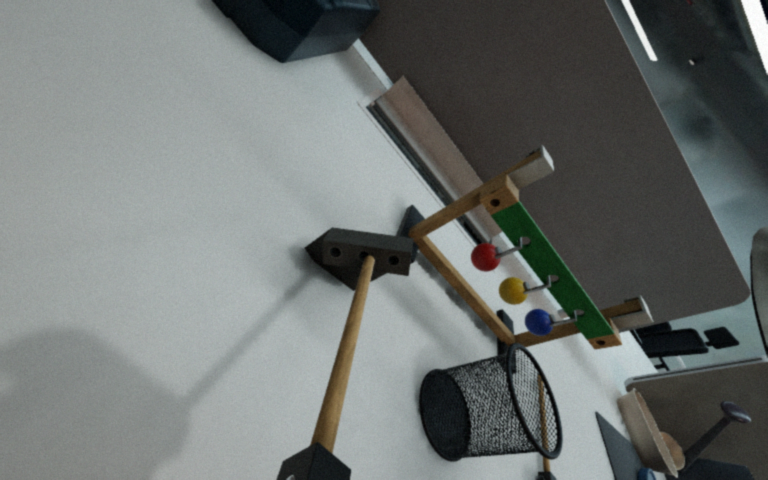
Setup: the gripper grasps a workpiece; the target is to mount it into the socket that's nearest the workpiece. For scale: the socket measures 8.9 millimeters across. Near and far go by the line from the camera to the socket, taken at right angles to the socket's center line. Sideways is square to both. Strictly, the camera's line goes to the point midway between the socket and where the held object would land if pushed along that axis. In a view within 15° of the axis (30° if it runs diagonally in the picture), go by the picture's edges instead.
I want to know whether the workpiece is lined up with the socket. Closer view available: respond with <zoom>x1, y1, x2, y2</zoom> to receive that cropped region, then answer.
<zoom>310, 200, 410, 300</zoom>
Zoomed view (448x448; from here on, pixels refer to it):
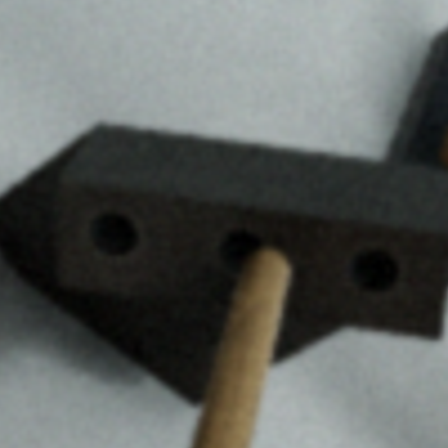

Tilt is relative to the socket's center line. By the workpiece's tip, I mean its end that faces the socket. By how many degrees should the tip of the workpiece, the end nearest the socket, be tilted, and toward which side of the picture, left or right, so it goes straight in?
3° to the right

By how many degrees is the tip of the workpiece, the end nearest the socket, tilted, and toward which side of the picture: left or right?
3° to the left

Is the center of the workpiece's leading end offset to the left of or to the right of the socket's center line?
right

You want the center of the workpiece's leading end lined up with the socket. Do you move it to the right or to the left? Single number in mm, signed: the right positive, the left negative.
-4.9

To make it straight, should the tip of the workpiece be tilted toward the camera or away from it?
The tip should be tilted 4° toward the camera.

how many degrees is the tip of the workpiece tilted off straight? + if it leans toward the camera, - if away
-4°

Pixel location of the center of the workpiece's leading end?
(267, 267)

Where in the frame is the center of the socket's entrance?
(242, 252)

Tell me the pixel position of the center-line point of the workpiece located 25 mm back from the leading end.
(249, 335)

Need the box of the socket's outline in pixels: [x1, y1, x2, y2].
[217, 229, 267, 275]

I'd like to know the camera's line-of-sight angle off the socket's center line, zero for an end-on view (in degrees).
30

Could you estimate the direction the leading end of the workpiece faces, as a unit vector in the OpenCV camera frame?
[0.07, -0.37, 0.93]

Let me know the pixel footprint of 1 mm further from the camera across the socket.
5.0

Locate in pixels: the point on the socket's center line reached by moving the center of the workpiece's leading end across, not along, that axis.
(238, 262)

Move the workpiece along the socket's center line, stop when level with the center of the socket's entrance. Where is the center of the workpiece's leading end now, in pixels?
(270, 257)

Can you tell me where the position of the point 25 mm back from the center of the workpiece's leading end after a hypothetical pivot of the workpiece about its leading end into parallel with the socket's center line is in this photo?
(239, 342)
